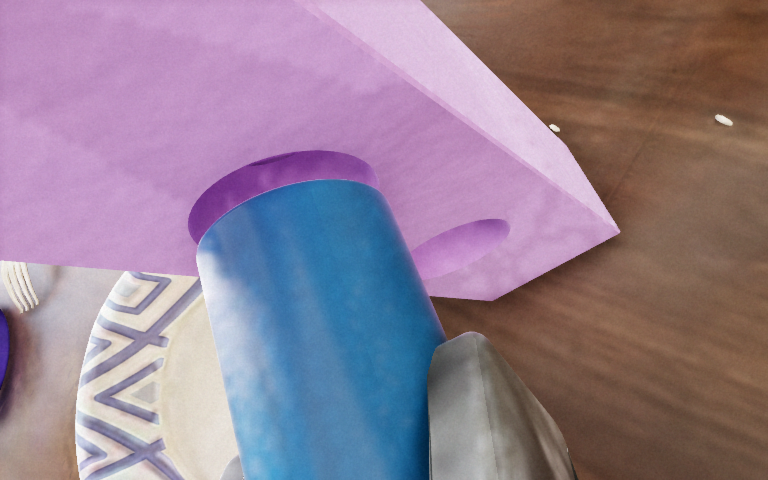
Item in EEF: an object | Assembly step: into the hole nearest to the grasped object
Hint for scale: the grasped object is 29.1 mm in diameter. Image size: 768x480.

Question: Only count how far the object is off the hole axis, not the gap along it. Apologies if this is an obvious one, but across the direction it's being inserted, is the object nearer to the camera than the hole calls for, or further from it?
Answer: nearer
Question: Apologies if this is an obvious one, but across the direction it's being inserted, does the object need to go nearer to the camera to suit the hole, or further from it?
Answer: further
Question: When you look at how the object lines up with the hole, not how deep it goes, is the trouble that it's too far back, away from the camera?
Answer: No
